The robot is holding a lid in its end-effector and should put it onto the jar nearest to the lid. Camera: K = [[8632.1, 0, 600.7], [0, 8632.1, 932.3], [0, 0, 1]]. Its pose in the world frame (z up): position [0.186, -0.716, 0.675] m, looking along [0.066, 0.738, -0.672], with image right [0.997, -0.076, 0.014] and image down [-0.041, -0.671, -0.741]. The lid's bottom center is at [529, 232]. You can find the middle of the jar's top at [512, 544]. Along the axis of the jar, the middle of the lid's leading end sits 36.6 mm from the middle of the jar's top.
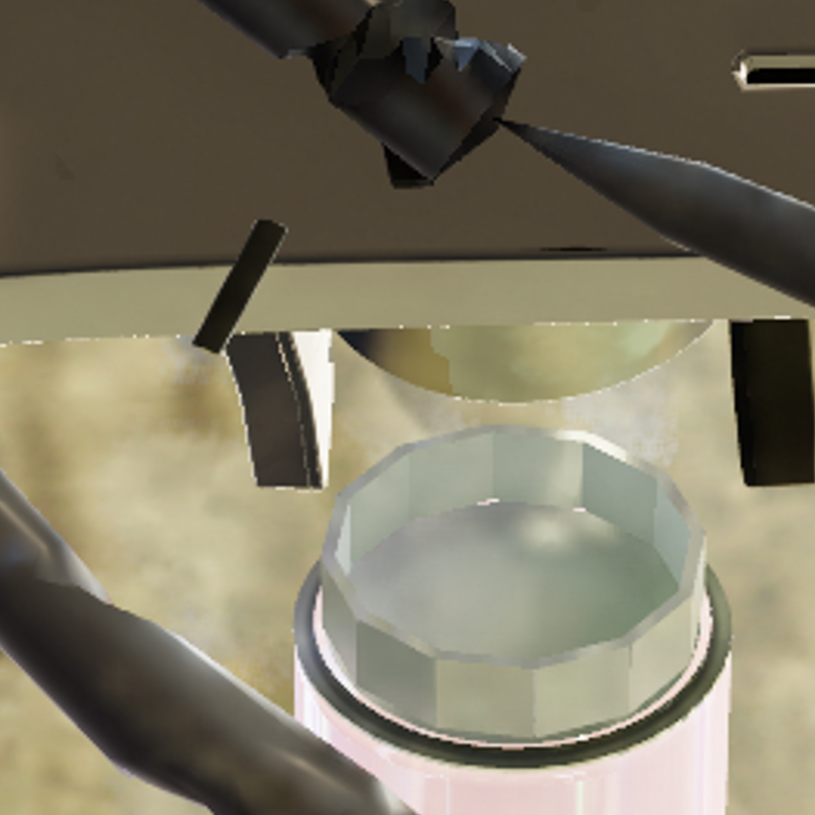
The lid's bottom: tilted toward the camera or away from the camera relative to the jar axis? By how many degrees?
Away, 10.2°
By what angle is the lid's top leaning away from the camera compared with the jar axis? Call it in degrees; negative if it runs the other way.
-10.2
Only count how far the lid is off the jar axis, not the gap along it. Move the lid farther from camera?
No
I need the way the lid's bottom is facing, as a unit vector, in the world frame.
[0.10, 0.17, -0.98]
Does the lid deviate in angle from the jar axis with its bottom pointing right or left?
Right
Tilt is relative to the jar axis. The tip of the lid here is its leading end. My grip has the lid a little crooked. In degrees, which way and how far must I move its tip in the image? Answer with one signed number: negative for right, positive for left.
4.9°
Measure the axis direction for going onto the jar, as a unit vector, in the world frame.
[0.00, 0.00, -1.00]
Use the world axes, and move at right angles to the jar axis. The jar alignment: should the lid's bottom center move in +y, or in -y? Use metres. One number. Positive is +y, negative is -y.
-0.0019
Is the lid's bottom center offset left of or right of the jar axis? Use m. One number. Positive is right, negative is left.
0.0013
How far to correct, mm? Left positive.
1.3 mm
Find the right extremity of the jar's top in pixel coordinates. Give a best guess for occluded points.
[705, 546]
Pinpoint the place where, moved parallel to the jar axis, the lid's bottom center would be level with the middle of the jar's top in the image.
[526, 530]
